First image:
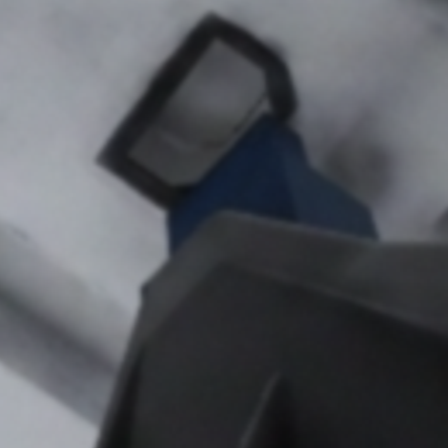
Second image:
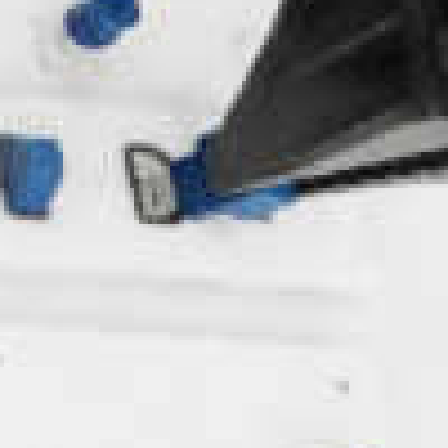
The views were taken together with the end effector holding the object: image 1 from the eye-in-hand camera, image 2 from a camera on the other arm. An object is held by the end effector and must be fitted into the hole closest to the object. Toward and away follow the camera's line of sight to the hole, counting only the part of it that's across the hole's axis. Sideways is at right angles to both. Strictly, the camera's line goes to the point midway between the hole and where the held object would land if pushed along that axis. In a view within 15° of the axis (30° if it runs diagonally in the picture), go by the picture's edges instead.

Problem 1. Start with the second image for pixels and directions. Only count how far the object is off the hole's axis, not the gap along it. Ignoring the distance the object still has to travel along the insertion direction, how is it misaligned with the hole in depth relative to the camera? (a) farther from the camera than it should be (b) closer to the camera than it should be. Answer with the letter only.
a
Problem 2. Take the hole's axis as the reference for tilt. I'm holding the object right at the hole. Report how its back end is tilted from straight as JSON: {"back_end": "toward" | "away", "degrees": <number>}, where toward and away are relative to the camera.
{"back_end": "away", "degrees": 13}
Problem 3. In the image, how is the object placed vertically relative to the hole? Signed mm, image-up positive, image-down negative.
-5.5 mm
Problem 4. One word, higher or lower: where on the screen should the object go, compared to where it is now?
higher
